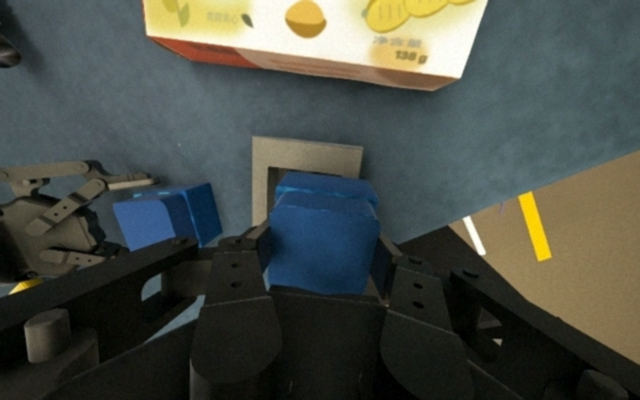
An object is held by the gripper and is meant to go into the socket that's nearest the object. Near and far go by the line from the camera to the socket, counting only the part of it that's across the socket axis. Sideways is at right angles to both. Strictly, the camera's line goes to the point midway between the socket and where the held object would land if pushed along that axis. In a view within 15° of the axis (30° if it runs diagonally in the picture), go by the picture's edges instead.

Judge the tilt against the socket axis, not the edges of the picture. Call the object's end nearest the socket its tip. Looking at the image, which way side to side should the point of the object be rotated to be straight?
Right
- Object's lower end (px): (323, 212)
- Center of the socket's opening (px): (301, 206)
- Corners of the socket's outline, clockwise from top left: (267, 165), (342, 175), (332, 244), (266, 233)
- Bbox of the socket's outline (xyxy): [266, 165, 342, 244]
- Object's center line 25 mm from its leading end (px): (322, 227)
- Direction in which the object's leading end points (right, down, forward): [0.04, -0.37, 0.93]
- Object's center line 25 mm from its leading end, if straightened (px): (318, 224)
